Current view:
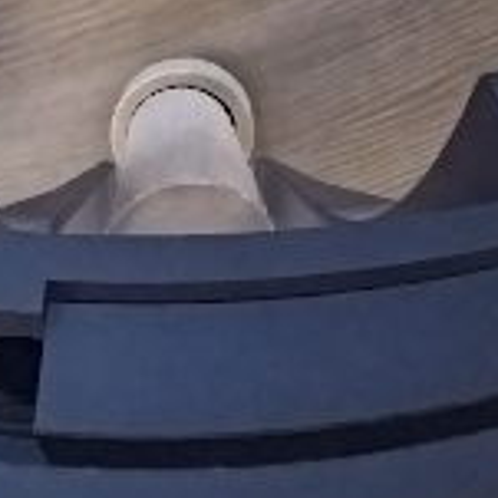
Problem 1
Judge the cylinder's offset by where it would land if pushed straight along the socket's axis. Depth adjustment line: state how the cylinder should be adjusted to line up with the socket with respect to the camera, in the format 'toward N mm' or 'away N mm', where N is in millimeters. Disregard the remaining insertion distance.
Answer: away 1.6 mm
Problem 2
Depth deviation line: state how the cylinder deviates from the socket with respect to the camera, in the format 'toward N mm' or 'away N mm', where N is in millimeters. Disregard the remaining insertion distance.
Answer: toward 1.6 mm
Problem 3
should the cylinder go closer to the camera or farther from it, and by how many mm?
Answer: farther from the camera, 1.6 mm
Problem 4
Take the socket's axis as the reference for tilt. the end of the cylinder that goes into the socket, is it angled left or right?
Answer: left
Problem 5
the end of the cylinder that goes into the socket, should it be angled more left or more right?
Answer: right
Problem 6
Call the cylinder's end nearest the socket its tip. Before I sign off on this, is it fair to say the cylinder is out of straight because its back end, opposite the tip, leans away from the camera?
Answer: No
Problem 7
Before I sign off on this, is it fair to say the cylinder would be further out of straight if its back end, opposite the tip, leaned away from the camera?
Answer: No
